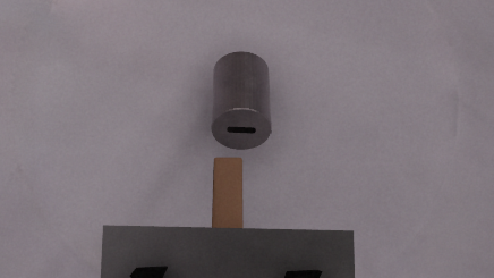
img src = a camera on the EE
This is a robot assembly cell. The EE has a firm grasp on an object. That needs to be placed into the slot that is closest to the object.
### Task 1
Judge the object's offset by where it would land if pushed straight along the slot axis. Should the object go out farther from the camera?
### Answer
Yes
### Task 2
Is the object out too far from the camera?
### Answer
No
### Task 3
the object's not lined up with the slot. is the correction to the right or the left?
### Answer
to the right
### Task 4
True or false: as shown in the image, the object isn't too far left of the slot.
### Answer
False
